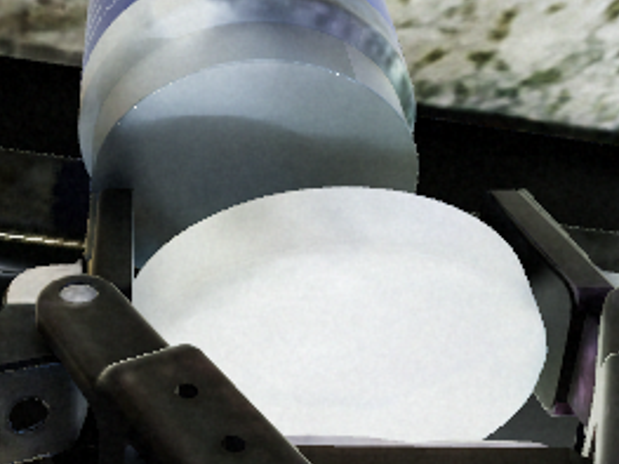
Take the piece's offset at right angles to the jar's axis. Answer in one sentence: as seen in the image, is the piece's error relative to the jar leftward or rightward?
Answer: Its error is rightward.
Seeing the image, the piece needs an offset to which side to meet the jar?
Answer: The left
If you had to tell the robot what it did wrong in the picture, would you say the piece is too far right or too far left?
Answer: I'd say it's too far right.
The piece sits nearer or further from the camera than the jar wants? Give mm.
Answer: Further, 11 mm.
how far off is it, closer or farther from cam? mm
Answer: farther, 11 mm
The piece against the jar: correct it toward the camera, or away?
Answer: toward the camera
